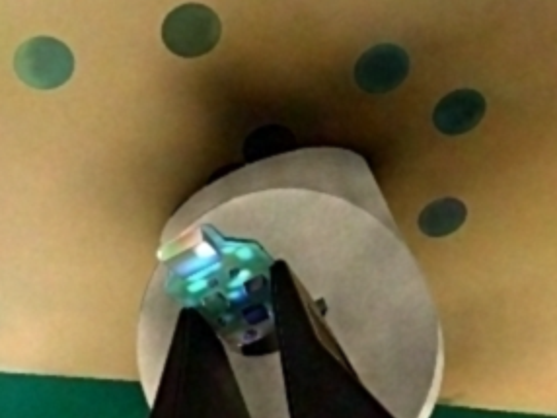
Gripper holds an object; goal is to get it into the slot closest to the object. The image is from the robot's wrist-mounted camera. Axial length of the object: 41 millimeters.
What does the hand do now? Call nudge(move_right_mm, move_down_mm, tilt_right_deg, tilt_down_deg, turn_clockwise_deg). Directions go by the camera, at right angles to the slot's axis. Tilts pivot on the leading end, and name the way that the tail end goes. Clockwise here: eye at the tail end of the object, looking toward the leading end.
nudge(-3.3, -1.9, 14, 18, 0)
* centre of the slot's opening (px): [279, 333]
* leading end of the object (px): [276, 330]
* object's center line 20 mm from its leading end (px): [232, 288]
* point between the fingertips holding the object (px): [248, 302]
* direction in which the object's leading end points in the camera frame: [0.49, 0.54, 0.69]
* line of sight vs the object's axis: 36°
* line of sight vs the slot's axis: 14°

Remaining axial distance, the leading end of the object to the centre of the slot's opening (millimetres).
Can't tell exactly from nearly end-on: roughly 4 to 27 mm. A side view would help.
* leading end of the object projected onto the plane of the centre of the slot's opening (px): [293, 340]
